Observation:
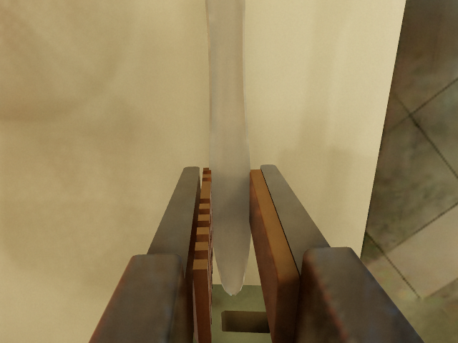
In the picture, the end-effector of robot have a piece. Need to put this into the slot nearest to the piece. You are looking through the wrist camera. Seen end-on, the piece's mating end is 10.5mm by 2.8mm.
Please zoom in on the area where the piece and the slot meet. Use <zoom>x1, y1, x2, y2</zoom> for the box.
<zoom>140, 153, 330, 343</zoom>
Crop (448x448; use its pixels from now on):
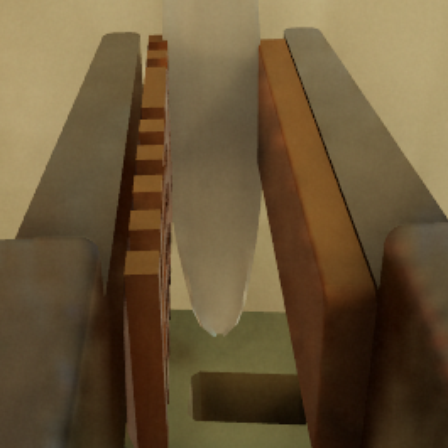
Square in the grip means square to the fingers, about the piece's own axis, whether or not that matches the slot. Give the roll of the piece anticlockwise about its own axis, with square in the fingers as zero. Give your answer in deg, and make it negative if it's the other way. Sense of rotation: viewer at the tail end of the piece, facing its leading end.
1.5
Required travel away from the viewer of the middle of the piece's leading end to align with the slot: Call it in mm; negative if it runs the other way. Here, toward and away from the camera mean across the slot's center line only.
-4.9
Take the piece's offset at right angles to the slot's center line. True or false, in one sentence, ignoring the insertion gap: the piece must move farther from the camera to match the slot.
False, it must not move farther from the camera.
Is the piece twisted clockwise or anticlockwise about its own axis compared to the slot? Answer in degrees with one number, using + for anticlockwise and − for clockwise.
7.7
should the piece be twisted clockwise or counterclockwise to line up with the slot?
clockwise
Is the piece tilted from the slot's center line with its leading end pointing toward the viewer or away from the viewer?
toward
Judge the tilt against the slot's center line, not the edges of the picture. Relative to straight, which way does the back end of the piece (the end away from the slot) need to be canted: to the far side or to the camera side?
Camera side
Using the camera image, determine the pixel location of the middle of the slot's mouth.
x=249, y=397
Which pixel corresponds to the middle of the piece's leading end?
x=218, y=329
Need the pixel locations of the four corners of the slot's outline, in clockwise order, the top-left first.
x=191, y=371, x=309, y=375, x=313, y=425, x=186, y=420
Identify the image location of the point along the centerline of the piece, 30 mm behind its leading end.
x=212, y=106
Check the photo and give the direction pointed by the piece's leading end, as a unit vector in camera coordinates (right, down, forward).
[0.03, 0.95, 0.30]
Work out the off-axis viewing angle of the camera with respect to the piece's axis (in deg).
49.4 degrees
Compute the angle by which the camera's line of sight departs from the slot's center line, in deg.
39.8 degrees
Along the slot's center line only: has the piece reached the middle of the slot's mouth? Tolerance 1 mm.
no
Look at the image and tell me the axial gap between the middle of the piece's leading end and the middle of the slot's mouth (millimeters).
5.8 mm
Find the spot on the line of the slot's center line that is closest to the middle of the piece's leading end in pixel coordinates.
x=249, y=361
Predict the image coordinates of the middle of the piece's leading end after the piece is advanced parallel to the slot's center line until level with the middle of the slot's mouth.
x=219, y=363
